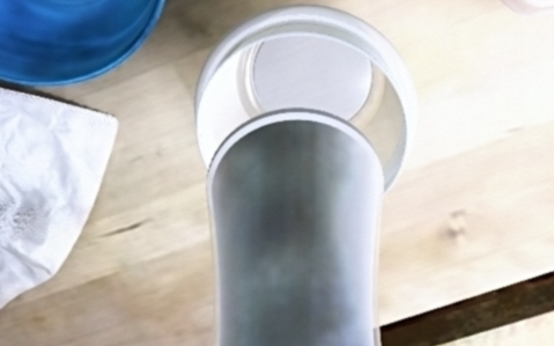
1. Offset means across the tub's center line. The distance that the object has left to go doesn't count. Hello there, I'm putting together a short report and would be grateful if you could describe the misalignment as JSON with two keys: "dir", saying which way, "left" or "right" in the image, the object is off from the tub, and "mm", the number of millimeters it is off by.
{"dir": "right", "mm": 0.7}
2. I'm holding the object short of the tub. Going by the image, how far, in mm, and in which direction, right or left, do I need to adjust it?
0.7 mm, left
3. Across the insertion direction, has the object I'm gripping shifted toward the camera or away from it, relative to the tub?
It has shifted away from the camera.
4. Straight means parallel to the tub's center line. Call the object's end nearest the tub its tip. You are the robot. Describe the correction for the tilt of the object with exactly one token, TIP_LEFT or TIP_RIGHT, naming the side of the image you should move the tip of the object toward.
TIP_RIGHT
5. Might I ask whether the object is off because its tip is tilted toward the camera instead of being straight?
Yes
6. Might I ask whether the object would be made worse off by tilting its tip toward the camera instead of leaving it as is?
Yes
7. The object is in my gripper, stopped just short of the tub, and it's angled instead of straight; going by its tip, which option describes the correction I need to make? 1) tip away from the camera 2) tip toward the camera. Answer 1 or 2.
1
